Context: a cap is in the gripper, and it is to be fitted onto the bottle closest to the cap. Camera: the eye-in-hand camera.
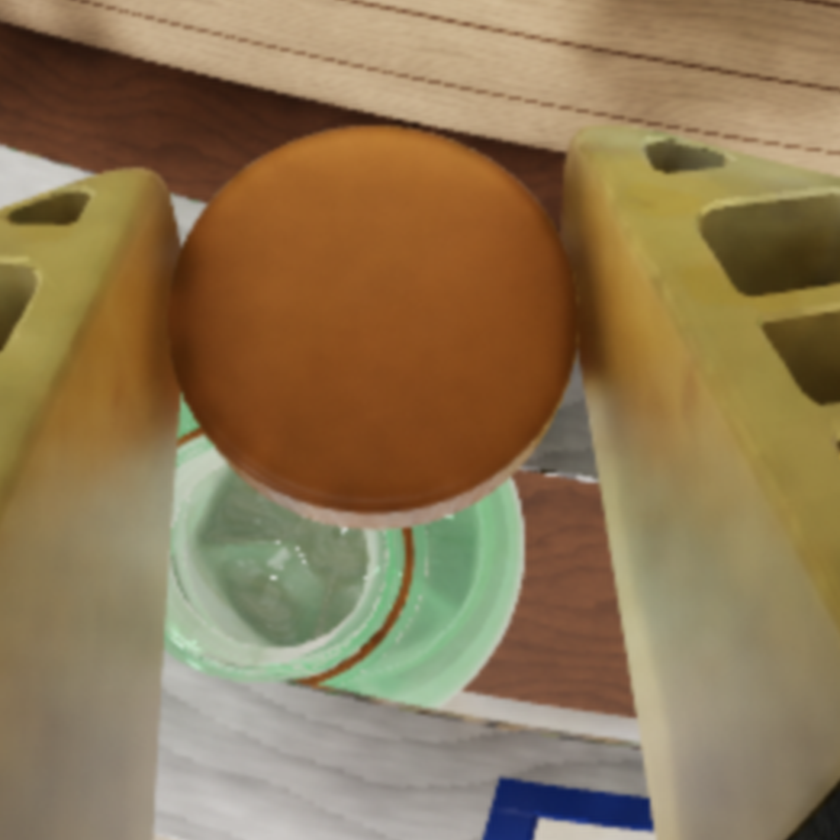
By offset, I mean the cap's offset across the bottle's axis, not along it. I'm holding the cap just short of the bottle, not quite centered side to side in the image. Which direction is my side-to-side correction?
Leftward.
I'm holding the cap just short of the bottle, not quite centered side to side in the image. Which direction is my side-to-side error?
Rightward.
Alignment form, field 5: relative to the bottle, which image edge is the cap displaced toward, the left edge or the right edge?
Right edge
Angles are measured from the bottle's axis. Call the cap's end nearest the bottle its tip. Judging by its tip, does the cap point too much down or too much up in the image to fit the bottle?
down
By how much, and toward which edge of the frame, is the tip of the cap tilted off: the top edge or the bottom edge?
4.6° toward the bottom edge
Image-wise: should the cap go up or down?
Down
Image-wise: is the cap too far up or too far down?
Too far up
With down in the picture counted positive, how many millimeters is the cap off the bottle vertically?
-18.1 mm
